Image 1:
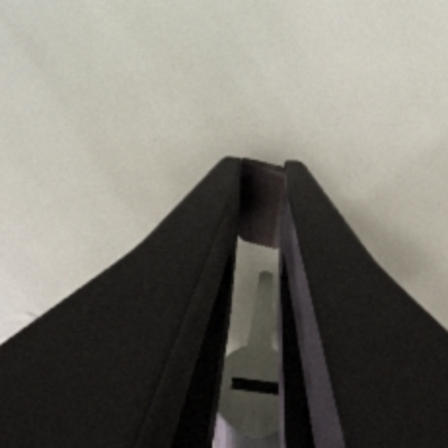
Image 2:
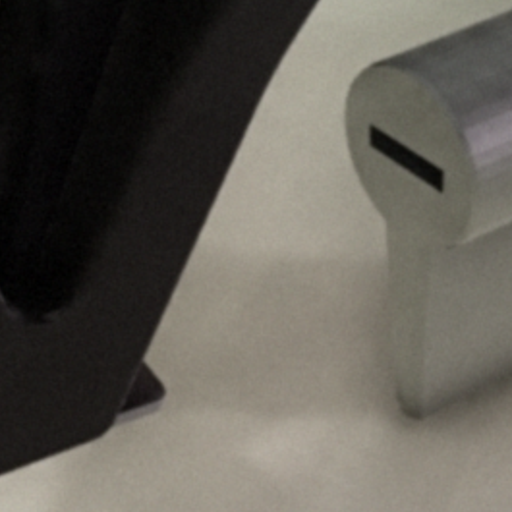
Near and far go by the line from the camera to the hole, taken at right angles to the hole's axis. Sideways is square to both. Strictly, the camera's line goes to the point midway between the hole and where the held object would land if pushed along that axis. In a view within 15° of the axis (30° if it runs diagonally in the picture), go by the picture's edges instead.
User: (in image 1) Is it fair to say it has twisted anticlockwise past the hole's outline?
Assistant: No

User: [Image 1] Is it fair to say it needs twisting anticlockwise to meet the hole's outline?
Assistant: Yes

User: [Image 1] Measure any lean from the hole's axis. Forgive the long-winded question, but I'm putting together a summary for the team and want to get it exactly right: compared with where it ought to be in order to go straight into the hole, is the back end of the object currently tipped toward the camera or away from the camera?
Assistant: Toward

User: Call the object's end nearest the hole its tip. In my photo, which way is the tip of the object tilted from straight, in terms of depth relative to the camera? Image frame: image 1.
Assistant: Away from the camera

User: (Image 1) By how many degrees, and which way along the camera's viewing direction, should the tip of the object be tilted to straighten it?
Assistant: 8° toward the camera

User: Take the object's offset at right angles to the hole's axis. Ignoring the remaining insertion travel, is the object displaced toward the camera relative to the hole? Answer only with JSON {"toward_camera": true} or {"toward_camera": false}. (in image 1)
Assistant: {"toward_camera": false}

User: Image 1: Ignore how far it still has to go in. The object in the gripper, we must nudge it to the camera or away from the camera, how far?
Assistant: To the camera, 9.3 mm.
